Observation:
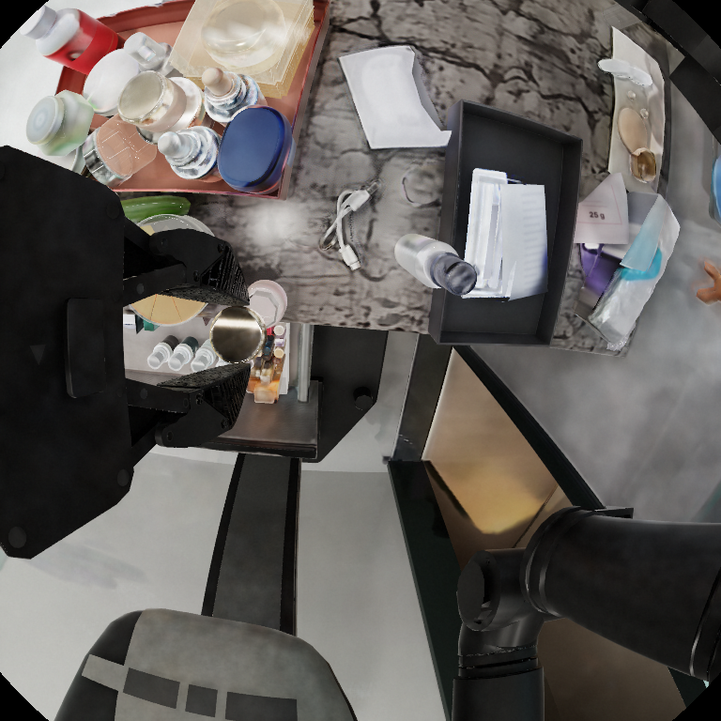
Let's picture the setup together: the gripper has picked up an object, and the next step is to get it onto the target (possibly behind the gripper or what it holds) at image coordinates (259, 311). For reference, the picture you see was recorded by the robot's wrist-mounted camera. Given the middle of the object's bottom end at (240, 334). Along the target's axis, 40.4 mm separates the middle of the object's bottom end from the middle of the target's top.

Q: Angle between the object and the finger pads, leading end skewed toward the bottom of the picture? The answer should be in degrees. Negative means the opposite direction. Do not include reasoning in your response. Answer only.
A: 0

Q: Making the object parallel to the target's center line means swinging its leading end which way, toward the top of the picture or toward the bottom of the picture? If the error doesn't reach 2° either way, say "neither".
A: up

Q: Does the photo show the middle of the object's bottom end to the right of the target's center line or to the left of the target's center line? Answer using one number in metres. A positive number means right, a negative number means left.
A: -0.0041
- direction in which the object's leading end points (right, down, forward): [-0.12, -0.09, 0.99]
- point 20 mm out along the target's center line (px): (253, 321)
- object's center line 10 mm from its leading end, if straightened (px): (236, 341)
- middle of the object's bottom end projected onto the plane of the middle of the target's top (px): (253, 313)
